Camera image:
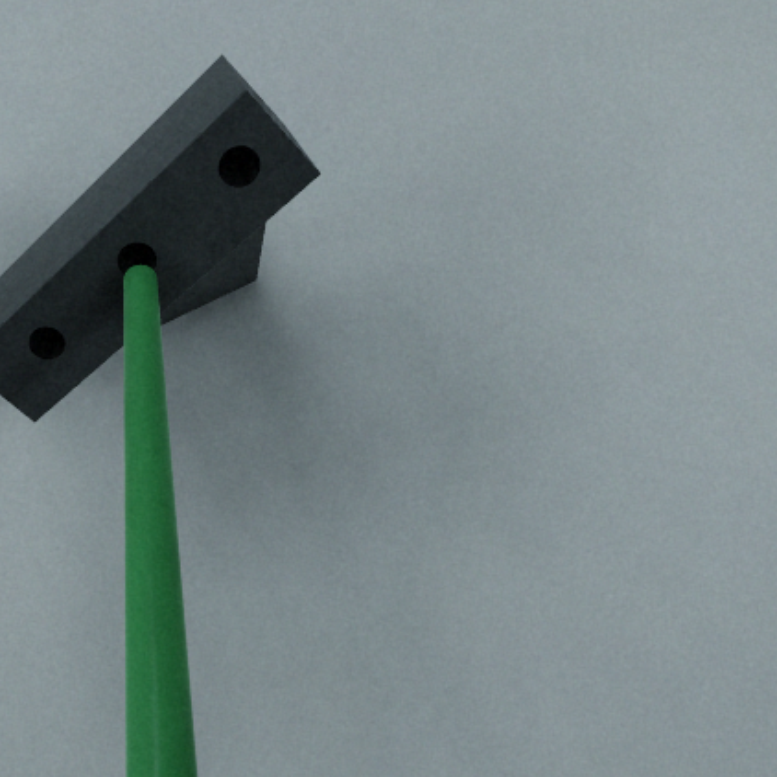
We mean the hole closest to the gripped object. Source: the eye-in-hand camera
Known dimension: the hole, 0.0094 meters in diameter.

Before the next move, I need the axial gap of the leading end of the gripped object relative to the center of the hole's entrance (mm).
5.2
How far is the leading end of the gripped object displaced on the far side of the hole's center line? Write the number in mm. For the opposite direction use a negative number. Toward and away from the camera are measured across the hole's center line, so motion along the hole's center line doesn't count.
2.7
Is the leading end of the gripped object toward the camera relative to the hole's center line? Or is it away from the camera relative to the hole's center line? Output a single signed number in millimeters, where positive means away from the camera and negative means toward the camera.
2.7
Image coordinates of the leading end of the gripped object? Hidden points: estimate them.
[140, 279]
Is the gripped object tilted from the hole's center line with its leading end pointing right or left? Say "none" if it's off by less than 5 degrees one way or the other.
none
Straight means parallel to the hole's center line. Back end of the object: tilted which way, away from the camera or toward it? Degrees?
Away from the camera, 4.5°
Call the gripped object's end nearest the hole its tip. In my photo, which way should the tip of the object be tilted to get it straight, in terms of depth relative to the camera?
Away from the camera
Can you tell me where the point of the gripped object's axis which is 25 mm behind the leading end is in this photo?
[142, 336]
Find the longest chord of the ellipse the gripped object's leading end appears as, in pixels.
34
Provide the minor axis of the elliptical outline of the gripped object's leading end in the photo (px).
30
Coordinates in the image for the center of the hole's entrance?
[136, 260]
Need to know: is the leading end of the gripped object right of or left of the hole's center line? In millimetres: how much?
0.8 mm right
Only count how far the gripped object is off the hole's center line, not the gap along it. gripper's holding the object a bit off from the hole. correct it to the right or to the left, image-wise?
to the left
